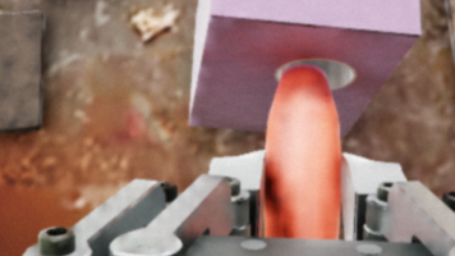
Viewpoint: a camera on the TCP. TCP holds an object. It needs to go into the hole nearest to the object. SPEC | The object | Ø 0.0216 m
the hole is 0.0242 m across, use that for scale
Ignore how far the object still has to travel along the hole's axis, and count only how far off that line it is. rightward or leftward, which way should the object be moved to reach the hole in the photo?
rightward
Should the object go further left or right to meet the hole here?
right
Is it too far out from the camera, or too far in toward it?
Too far in toward the camera, 13 mm.
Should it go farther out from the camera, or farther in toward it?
Farther out from the camera, 13 mm.
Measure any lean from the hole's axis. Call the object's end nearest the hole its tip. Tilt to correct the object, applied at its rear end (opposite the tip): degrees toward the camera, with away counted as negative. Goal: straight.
-9°
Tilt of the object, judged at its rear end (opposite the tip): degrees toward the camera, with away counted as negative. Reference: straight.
9°
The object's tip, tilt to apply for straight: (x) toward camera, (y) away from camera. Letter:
x
